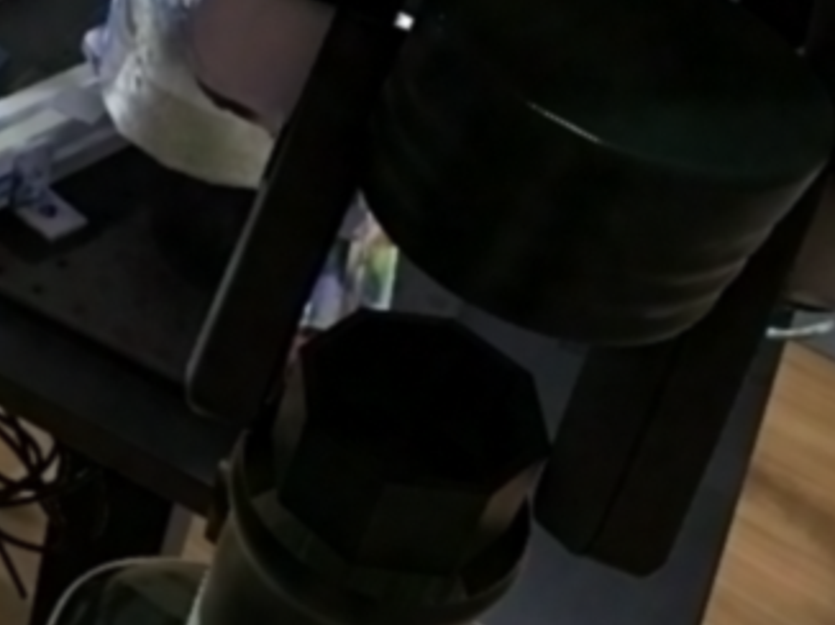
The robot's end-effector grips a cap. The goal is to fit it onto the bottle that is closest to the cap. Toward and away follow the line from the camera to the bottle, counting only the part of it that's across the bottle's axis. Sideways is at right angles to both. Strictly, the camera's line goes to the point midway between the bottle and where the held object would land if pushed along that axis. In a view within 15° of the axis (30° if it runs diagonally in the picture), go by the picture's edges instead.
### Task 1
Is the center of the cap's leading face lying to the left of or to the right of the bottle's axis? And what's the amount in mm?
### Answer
Right, 2.2 mm

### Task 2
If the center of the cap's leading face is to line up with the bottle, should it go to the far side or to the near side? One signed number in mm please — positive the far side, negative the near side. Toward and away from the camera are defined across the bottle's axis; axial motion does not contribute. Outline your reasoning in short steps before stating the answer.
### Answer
Lower end at [532, 208], bottle at [422, 395]
Gap along the axis ≈ 28.4 mm
Pushed straight on, it lands at [433, 427]
Its miss has a component of 25.5 px to the near side
Scale that way ≈ 6.97 px/mm
Offset = 25.5 / 6.97 = 3.7 mm
Answer: 3.7
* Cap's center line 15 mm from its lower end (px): [620, 66]
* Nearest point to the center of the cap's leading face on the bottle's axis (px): [517, 177]
